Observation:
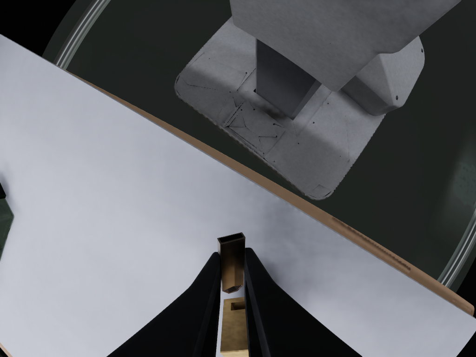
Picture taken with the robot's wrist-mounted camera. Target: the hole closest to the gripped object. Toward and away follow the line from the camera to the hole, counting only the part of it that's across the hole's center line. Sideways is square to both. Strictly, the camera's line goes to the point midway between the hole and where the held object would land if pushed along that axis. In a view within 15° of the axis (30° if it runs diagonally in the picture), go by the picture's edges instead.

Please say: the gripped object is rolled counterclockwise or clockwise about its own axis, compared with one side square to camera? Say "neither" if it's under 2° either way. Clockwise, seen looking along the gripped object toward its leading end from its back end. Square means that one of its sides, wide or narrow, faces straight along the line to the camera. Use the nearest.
Counterclockwise

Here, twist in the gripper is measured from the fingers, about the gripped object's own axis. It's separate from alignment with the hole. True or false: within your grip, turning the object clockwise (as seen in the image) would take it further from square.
False

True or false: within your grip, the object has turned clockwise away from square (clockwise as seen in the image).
False

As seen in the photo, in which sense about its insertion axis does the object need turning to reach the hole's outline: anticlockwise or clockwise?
clockwise

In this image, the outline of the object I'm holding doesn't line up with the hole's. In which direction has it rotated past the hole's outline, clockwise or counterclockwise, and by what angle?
Counterclockwise, 23°.

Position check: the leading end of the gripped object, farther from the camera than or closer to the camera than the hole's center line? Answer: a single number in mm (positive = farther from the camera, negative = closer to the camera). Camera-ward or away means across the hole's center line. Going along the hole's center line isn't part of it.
-3.4

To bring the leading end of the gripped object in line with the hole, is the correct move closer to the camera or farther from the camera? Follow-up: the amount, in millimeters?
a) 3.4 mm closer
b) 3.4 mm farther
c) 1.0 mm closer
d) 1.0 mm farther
b

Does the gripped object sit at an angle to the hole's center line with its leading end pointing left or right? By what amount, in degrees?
Left, 15°

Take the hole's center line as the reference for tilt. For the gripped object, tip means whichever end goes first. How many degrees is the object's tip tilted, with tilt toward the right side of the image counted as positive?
-15°
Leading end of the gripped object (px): (231, 289)
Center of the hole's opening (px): (241, 305)
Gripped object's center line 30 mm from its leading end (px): (231, 250)
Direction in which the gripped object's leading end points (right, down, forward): [-0.01, 0.90, 0.44]
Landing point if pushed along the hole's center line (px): (241, 310)
